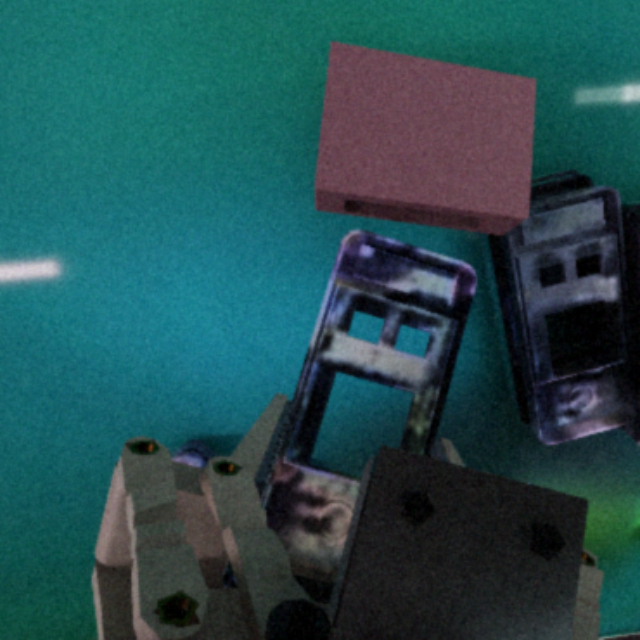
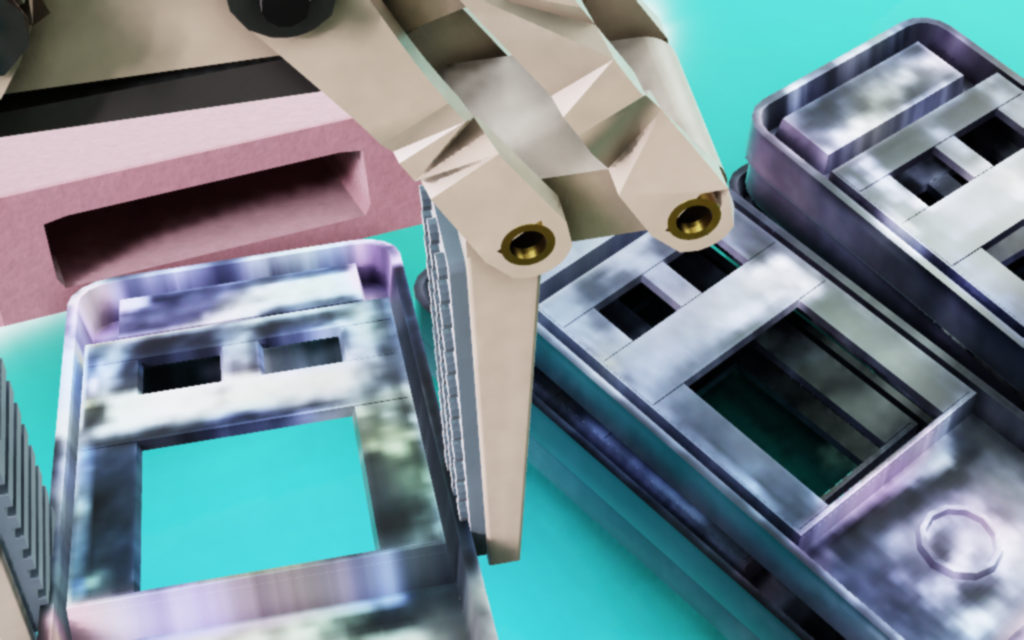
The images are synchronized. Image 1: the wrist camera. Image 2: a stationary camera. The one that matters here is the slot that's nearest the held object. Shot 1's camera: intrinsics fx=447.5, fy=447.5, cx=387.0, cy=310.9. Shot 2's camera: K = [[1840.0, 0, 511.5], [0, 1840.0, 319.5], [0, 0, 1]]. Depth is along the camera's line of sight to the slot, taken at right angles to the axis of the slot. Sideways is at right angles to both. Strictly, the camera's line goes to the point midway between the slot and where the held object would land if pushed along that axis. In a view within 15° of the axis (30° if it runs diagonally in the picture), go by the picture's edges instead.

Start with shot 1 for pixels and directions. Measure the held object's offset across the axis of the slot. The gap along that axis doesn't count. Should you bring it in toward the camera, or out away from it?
In toward the camera
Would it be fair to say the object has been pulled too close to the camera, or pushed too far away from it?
pushed
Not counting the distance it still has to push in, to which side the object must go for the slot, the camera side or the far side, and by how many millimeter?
To the camera side, 9.0 mm.
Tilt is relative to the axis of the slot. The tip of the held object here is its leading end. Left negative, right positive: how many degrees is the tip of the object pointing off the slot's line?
10.7°
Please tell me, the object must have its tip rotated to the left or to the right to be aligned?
To the left.
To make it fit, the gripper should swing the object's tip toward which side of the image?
Left
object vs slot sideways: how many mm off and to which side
1.0 mm, left
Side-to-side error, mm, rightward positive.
-1.0 mm
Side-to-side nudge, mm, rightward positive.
1.0 mm
